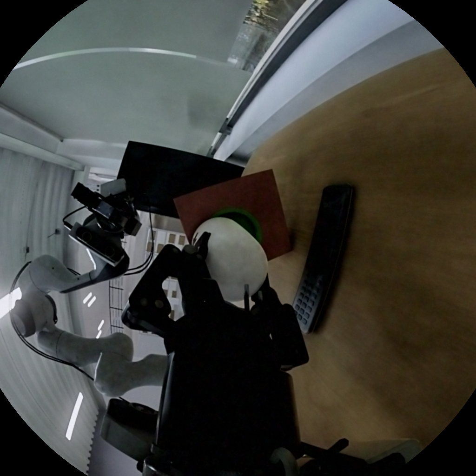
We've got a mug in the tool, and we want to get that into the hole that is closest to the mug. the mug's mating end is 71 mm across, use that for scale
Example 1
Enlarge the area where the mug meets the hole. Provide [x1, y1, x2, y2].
[140, 160, 290, 310]
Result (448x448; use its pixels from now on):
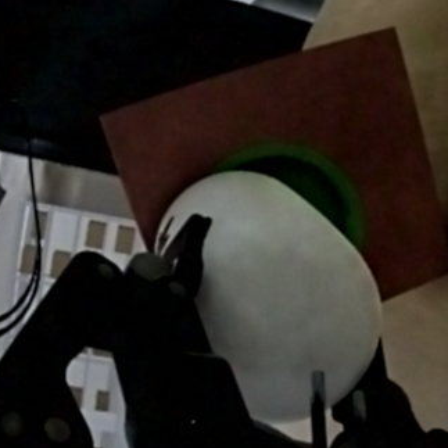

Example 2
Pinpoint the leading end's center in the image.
(237, 251)

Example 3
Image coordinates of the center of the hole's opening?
(276, 237)

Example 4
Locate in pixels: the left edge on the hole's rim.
(194, 242)

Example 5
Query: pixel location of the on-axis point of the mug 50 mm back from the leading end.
(257, 291)

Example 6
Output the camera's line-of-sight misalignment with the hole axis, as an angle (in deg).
19°

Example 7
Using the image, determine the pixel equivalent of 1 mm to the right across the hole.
2.2

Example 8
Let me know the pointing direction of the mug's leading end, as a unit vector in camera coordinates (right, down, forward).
[-0.23, -0.25, 0.94]

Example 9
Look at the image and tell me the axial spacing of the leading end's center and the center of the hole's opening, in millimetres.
4.0 mm

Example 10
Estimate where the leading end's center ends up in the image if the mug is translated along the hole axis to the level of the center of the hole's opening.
(235, 249)

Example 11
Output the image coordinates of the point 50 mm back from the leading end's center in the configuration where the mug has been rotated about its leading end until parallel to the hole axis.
(261, 285)

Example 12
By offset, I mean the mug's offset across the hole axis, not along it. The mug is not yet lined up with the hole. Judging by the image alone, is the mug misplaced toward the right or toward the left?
Toward the left

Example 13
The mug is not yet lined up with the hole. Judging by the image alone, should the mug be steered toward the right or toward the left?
Toward the right

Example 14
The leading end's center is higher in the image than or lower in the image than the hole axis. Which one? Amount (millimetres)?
lower, 4.1 mm

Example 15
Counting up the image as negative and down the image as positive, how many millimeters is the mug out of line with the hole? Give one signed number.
+4.1 mm

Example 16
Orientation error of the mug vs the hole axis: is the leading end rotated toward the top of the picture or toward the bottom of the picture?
up

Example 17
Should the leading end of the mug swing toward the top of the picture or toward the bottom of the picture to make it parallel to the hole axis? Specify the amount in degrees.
down, 2°
